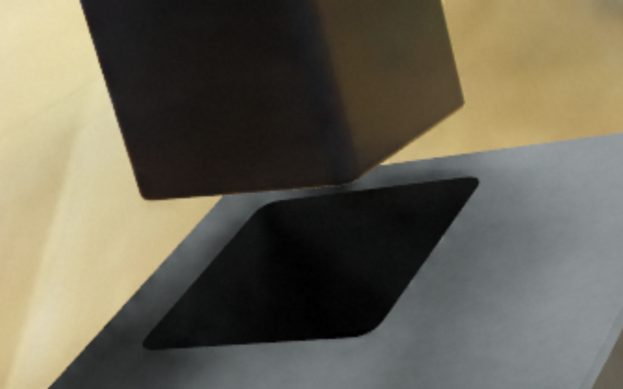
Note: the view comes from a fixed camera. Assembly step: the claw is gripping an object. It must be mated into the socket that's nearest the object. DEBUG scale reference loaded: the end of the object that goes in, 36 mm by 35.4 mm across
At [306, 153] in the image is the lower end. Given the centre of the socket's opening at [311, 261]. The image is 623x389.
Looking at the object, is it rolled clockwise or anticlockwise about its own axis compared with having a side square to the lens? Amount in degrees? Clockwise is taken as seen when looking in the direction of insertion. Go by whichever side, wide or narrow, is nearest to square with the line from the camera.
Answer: 35° clockwise

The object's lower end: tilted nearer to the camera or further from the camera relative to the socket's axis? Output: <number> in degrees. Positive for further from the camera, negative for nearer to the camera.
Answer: -8

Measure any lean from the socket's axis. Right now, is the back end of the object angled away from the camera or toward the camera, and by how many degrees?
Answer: Away from the camera, 8 degrees

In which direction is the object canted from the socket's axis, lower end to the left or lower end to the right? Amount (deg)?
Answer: 9° left

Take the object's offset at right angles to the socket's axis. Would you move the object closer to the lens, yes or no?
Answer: Yes

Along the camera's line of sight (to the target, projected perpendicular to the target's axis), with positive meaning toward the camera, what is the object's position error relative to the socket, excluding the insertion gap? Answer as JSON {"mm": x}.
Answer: {"mm": -7}
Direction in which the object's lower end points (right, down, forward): [0.23, 0.91, 0.36]
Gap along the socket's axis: 12 mm
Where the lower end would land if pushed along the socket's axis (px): [339, 227]
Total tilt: 12°
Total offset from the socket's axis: 9 mm
